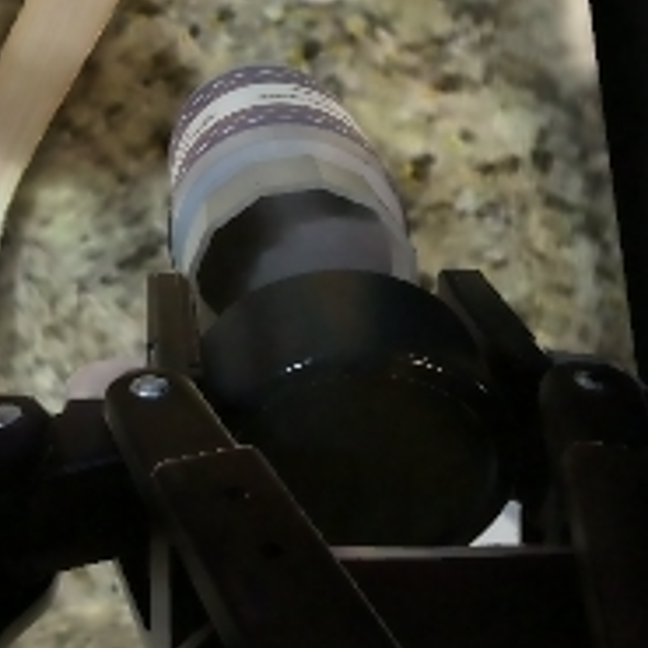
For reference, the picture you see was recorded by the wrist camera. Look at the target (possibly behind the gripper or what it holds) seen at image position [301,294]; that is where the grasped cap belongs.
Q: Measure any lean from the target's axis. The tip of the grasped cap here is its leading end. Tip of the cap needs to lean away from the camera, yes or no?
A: Yes

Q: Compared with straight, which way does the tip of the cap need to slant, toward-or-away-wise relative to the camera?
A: Away from the camera

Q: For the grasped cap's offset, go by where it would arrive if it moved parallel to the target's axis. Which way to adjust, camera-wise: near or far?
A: Near.
